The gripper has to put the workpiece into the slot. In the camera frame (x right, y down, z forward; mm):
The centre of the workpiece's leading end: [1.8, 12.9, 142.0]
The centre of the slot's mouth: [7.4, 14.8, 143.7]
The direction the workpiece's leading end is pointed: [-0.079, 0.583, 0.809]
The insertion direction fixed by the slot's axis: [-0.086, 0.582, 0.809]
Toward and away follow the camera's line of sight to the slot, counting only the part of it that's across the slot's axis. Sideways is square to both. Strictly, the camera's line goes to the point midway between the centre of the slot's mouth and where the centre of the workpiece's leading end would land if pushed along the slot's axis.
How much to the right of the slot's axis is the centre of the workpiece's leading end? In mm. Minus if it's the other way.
-6
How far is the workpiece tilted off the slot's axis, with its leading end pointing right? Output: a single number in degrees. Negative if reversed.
0
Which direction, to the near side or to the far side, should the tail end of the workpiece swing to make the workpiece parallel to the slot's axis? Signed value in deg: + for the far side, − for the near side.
0
